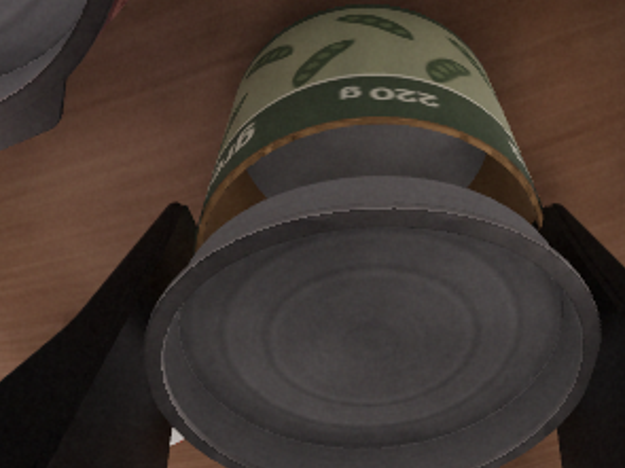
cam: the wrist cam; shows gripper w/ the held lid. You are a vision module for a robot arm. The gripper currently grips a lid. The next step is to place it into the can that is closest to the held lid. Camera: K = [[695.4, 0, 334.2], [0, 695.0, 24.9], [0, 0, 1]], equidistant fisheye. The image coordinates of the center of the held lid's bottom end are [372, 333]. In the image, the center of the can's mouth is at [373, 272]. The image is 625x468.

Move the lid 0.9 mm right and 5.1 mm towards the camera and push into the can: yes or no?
No. That move goes the wrong way. Shift the lid 0.9 mm right and 5.1 mm away from the camera. Then push it straight in.
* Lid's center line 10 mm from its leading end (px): [375, 384]
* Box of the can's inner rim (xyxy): [201, 124, 540, 379]
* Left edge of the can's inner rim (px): [203, 279]
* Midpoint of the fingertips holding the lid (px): [360, 218]
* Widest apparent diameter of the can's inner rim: 339 px
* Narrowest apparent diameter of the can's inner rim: 251 px
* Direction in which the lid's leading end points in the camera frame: [0.00, -0.37, 0.93]
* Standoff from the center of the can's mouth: 19.8 mm
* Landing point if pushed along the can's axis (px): [366, 250]
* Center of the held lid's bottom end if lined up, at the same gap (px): [379, 355]
